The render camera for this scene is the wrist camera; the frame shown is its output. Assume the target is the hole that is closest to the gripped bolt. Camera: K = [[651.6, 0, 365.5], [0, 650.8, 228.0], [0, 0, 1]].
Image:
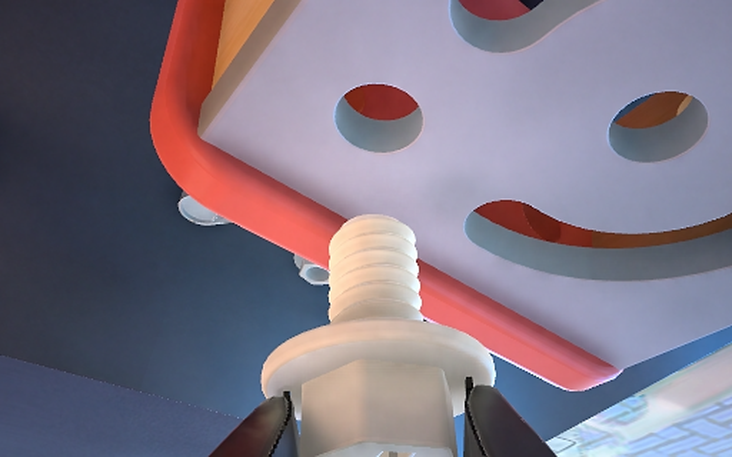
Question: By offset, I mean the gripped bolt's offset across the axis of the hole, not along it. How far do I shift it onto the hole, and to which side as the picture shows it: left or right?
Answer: 2 mm to the left
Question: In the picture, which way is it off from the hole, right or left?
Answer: right
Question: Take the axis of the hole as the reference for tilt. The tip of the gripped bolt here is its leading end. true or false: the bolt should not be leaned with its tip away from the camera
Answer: false
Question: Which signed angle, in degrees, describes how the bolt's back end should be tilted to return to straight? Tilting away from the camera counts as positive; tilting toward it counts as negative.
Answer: -2.5°
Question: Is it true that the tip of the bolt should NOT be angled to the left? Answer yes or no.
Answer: yes
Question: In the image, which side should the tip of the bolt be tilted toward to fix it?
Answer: Right
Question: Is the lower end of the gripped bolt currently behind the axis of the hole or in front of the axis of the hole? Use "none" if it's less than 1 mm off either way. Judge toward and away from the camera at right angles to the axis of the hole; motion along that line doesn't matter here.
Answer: Behind
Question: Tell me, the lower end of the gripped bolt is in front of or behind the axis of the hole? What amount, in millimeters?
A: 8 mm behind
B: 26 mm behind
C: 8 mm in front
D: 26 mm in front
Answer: A
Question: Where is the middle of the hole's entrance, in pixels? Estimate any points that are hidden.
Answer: [378, 120]
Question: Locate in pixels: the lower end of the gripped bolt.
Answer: [374, 233]
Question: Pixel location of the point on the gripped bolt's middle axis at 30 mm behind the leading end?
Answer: [382, 407]
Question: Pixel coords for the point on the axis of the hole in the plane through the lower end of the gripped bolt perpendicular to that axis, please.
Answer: [368, 198]
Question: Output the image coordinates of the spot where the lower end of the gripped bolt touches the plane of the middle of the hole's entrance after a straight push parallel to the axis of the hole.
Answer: [383, 156]
